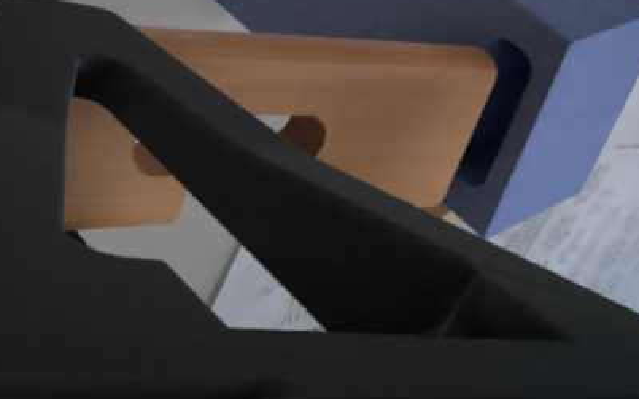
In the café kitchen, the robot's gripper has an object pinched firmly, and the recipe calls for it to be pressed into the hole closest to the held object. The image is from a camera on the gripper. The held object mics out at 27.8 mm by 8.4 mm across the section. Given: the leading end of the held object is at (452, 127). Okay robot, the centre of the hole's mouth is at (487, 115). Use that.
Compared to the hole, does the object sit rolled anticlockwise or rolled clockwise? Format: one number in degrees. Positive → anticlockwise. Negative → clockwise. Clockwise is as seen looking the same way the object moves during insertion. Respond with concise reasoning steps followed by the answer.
Across its leading end, its midline runs from (421, 199) to (485, 51)
Matched to the hole, that would run from (415, 193) to (491, 56)
So it's rolled about 6° anticlockwise
Answer: 6
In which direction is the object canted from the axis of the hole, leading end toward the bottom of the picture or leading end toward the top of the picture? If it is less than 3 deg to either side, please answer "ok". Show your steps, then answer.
Leading end at (452, 127)
50 mm back along its center line: (194, 129)
If it were straight, that would be at (206, 224)
The difference has a component of 92.7 px toward the top of the picture
At about 7.45 px/mm, that's 92.7 / 7.45 = 12.4 mm
Its back end leans asin(12.4 / 50) = 14° that way, so its leading end points toward the bottom of the picture
Answer: down
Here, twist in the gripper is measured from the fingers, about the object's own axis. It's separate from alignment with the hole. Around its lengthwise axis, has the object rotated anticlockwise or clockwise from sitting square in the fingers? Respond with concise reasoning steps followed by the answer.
Across its leading end, its midline runs from (421, 199) to (485, 51)
Square in the fingers, that would run from (413, 190) to (494, 59)
So it's rolled about 10° anticlockwise
Answer: anticlockwise
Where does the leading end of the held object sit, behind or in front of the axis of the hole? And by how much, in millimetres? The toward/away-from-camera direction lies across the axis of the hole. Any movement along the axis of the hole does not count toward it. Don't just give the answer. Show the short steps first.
Leading end at (452, 127), hole at (487, 115)
Gap along the axis ≈ 8.9 mm
Pushed straight in, it lands at (487, 113)
Its miss has a component of 1.2 px toward the viewer
Scale that way ≈ 4.42 px/mm
Offset = 1.2 / 4.42 = 0.3 mm
Answer: in front, 0.3 mm
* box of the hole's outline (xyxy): [448, 39, 530, 186]
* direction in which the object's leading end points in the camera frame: [0.76, 0.00, 0.65]
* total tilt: 15 deg
